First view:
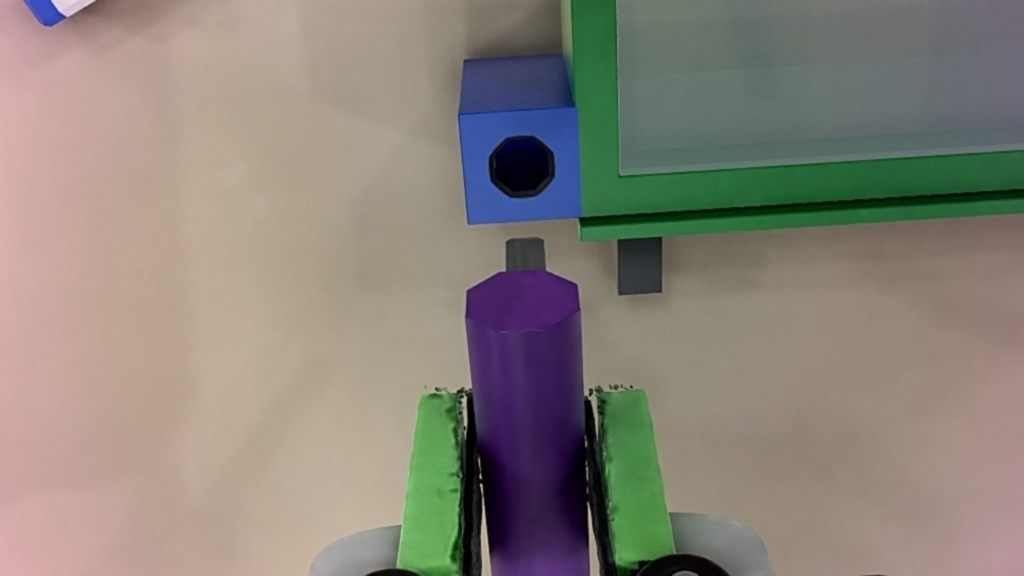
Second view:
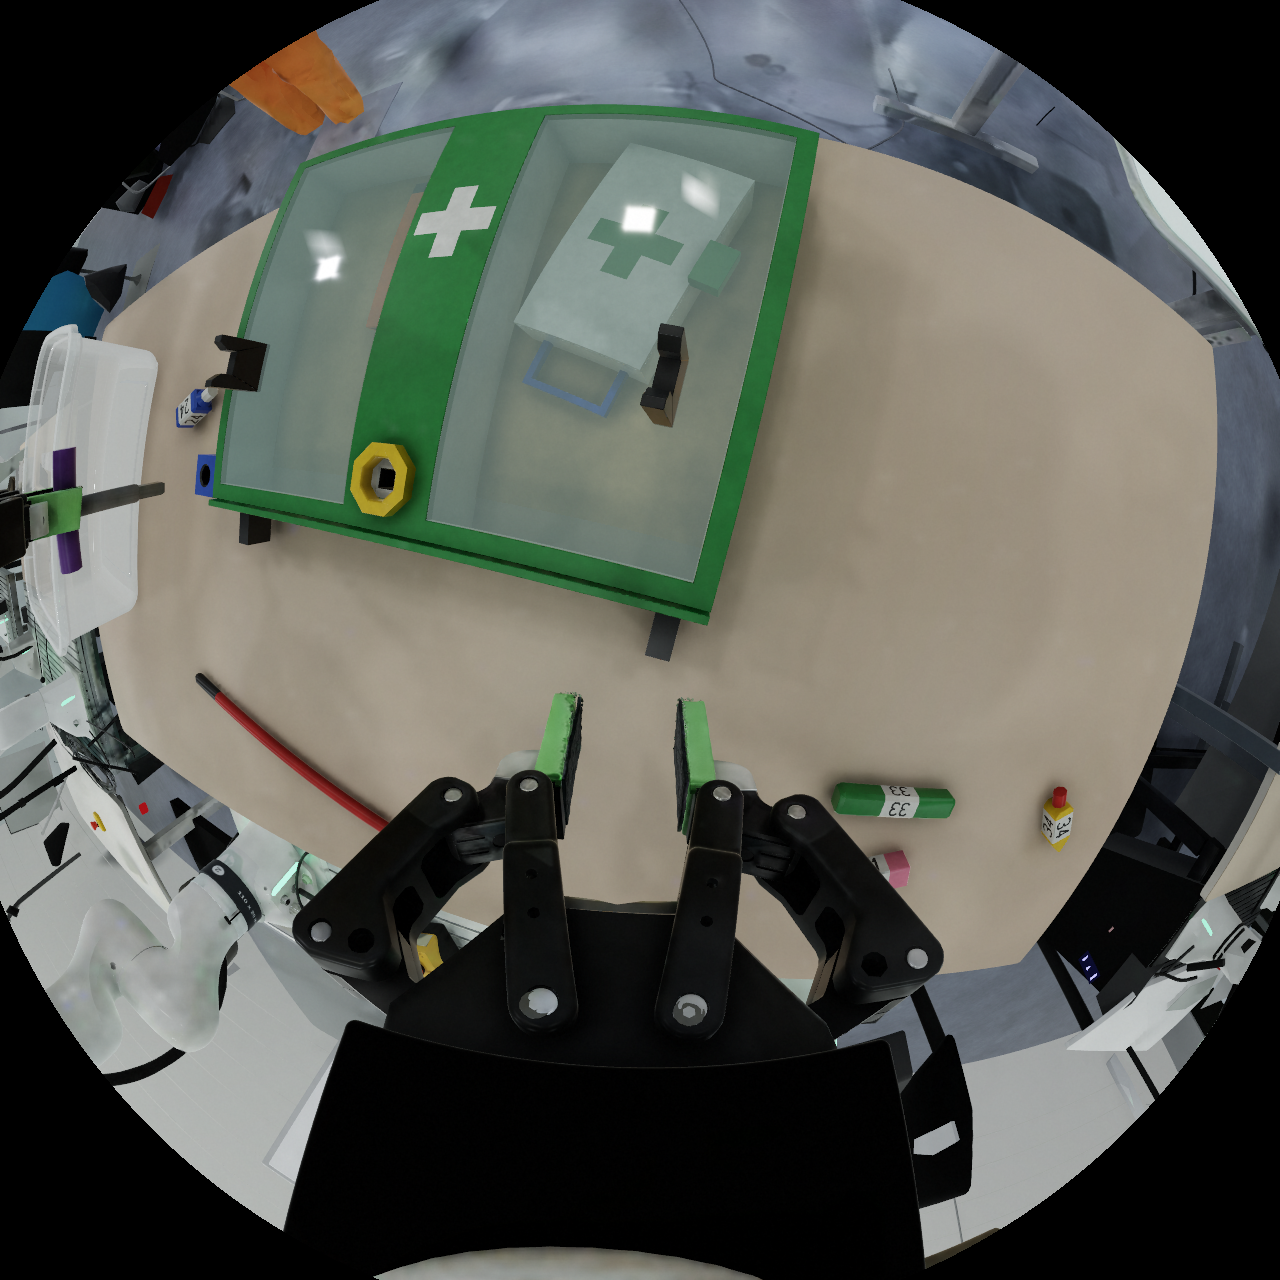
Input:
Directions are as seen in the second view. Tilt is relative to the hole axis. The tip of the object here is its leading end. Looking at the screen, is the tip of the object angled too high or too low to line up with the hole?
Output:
Too high

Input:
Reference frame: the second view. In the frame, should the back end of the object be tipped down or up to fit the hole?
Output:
up

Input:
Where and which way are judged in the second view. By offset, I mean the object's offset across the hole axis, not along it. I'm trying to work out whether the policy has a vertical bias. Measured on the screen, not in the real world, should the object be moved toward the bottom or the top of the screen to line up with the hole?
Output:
Top

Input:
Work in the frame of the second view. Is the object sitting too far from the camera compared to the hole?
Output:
Yes

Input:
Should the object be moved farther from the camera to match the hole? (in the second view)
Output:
No
